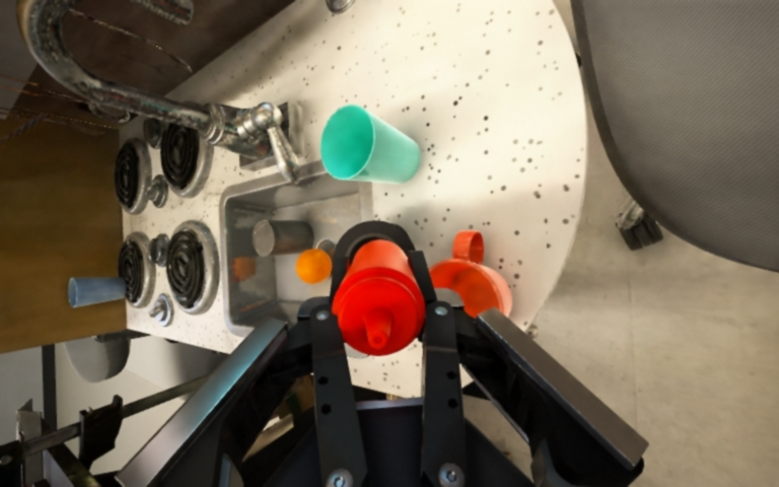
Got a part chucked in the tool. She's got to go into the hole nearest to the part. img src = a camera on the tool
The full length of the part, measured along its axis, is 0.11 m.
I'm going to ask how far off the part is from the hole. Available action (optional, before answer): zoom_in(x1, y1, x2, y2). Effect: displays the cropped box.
zoom_in(310, 210, 470, 370)
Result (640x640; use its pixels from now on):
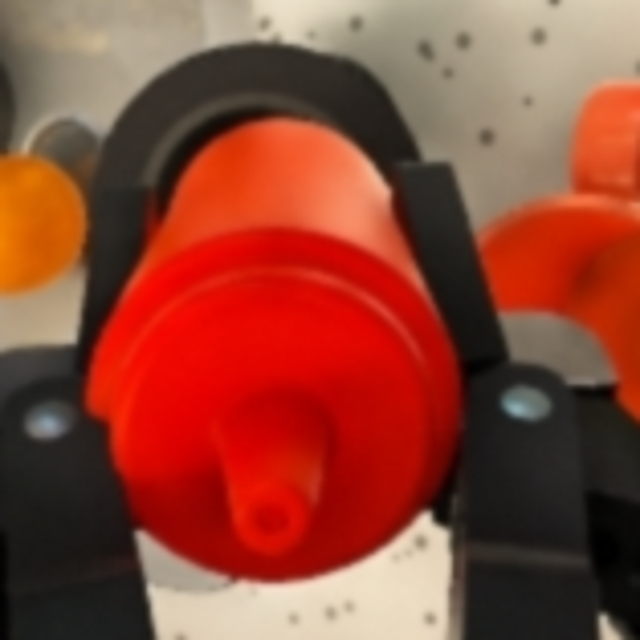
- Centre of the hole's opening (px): (261, 212)
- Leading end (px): (281, 224)
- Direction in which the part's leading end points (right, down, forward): [-0.09, -0.15, 0.98]
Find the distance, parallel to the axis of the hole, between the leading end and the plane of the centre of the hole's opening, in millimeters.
Unclear when looking along the axis: roughly 3 to 26 mm. A look from the side would settle it.
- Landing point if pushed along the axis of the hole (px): (276, 215)
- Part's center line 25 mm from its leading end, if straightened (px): (292, 242)
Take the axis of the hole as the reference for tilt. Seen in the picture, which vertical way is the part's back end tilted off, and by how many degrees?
Down, 7°
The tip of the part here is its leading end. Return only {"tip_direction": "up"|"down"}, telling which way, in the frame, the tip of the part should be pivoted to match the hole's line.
{"tip_direction": "down"}
